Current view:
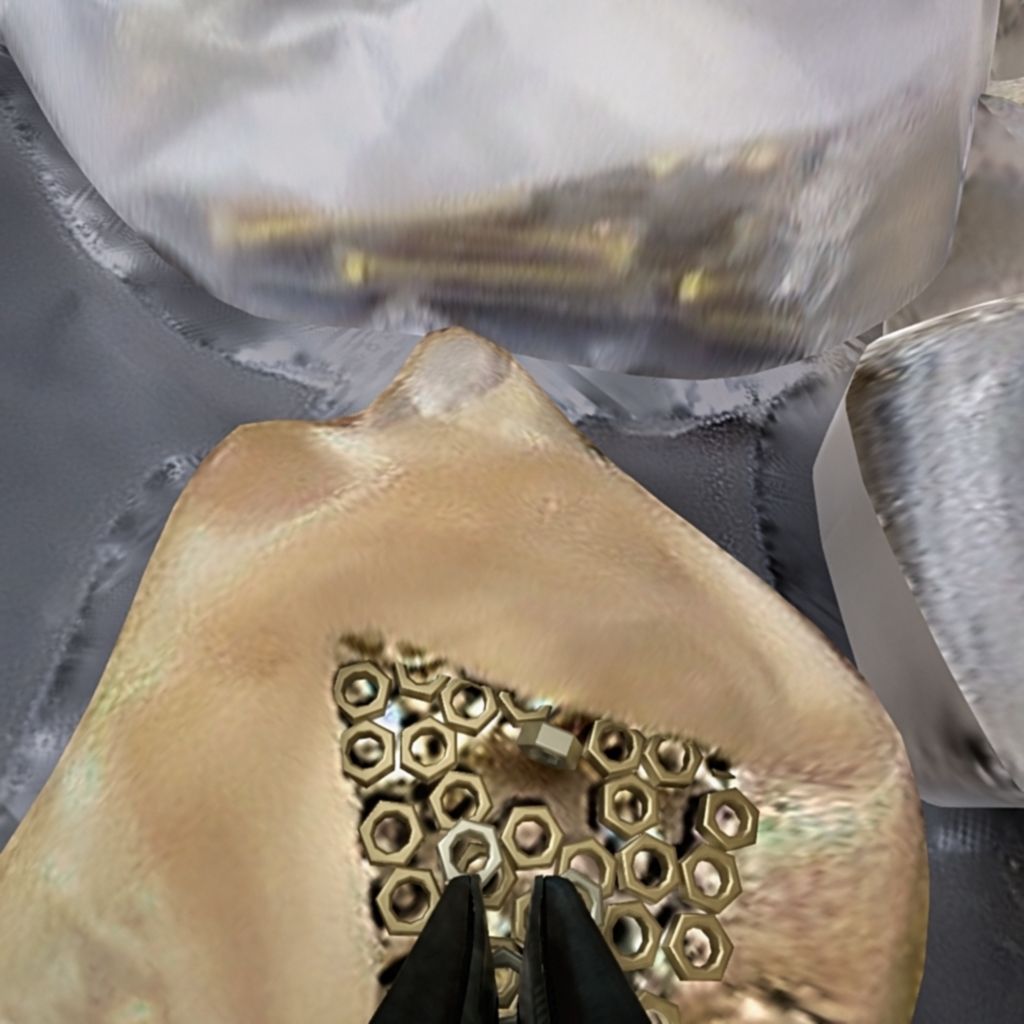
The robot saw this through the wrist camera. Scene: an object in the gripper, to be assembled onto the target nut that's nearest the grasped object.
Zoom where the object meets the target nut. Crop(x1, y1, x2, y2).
crop(410, 884, 550, 1024)
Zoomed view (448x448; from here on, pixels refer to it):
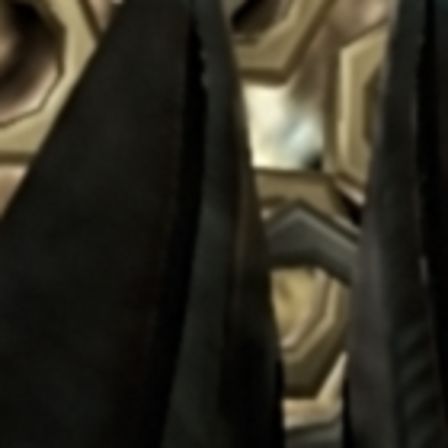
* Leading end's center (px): (300, 336)
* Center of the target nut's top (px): (267, 280)
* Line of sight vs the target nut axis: 7°
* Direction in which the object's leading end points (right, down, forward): [0.00, 0.43, 0.91]

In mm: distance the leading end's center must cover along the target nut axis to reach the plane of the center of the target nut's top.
Hard to tell from nearly end-on: probably 6 to 19 mm. A look from the side would help.
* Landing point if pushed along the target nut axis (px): (264, 332)

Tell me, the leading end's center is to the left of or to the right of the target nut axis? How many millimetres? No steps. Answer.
Left, 0.1 mm

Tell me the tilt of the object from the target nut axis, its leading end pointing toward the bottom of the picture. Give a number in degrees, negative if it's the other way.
-4

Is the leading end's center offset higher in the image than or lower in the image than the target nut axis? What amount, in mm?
Lower, 1.8 mm

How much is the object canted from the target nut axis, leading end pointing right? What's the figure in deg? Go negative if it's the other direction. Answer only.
+8
